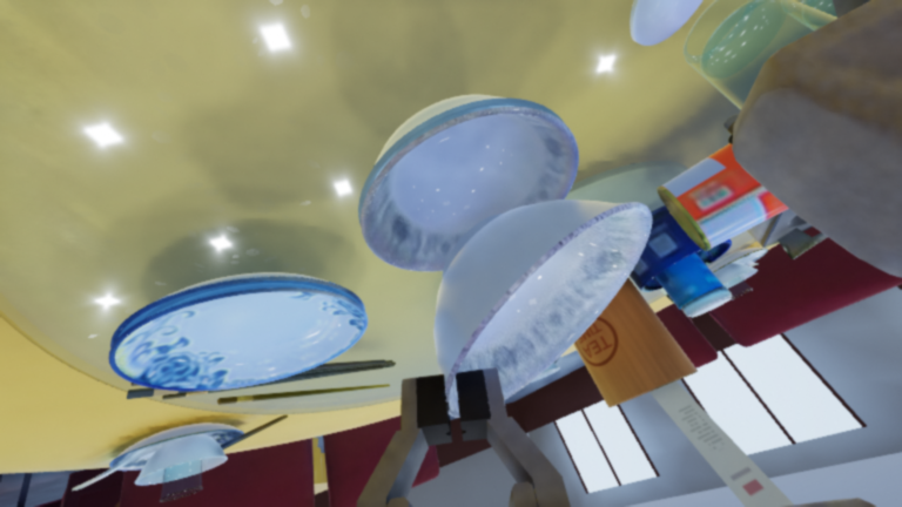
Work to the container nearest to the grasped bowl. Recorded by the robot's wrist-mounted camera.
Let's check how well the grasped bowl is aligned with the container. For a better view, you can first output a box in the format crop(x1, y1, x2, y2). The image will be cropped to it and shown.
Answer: crop(190, 40, 610, 460)
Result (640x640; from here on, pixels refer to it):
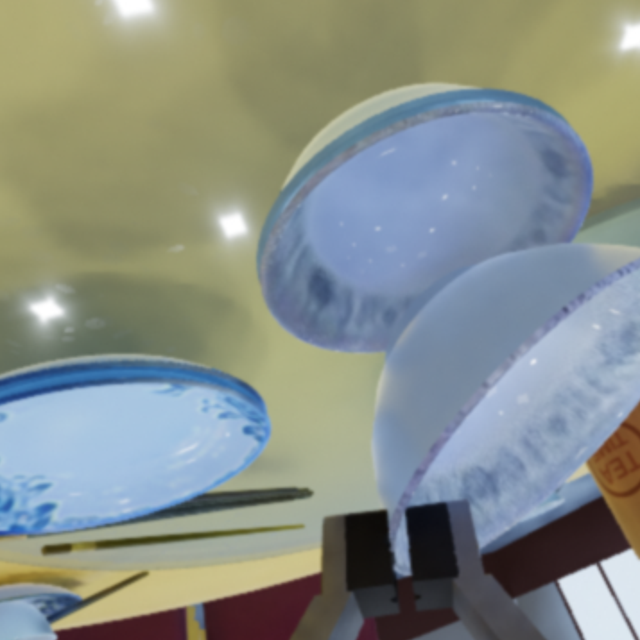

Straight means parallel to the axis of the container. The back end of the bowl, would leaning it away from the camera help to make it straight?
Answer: Yes

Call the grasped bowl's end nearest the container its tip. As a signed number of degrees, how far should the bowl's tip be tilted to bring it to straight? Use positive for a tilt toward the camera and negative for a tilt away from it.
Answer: +4°

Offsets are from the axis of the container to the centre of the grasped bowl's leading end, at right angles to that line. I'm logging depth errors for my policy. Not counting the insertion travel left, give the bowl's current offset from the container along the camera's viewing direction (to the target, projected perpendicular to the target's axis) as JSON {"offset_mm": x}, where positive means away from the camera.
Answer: {"offset_mm": 6}
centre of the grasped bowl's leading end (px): (447, 329)
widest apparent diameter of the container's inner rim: 341 px
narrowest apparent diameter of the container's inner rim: 202 px
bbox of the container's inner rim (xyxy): [269, 113, 586, 350]
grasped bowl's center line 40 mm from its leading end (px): (537, 412)
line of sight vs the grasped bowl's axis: 60°
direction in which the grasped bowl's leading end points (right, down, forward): [-0.58, -0.59, 0.56]
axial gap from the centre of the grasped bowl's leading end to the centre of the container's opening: 23 mm
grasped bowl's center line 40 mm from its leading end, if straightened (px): (499, 440)
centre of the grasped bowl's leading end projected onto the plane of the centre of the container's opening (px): (421, 275)
